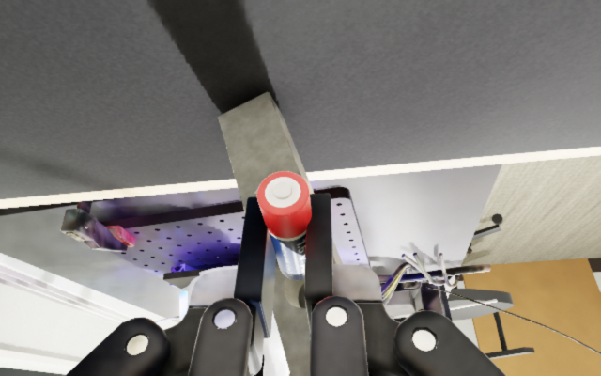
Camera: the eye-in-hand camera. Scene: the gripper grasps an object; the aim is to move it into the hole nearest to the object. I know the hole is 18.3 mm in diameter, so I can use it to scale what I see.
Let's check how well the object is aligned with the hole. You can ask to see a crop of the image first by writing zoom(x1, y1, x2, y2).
zoom(180, 166, 390, 376)
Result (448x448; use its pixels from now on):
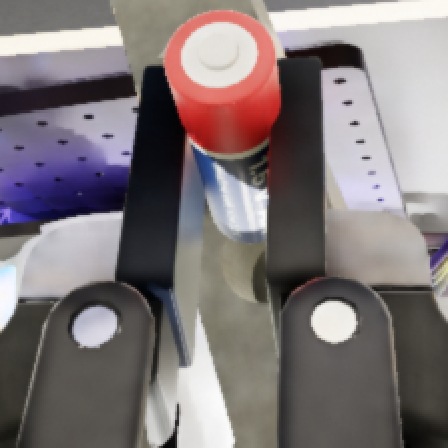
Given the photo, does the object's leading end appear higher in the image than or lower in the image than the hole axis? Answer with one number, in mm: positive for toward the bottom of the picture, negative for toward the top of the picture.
-1.7
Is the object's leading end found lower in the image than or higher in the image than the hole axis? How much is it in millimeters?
1.7 mm higher
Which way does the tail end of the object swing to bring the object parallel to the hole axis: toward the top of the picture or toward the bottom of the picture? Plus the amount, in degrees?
4.2° down
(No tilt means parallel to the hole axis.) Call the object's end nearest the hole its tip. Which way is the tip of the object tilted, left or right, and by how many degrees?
Left, 13.8 degrees
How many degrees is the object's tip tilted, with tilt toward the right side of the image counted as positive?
-13.8°
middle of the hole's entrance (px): (264, 256)
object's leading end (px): (251, 205)
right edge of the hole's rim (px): (309, 252)
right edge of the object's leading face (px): (292, 205)
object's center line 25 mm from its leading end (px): (238, 141)
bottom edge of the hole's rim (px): (264, 303)
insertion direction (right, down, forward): [0.31, 0.45, 0.84]
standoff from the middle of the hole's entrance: 26.5 mm
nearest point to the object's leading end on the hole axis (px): (218, 218)
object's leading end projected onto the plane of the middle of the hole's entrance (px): (294, 245)
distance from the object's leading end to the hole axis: 6.4 mm
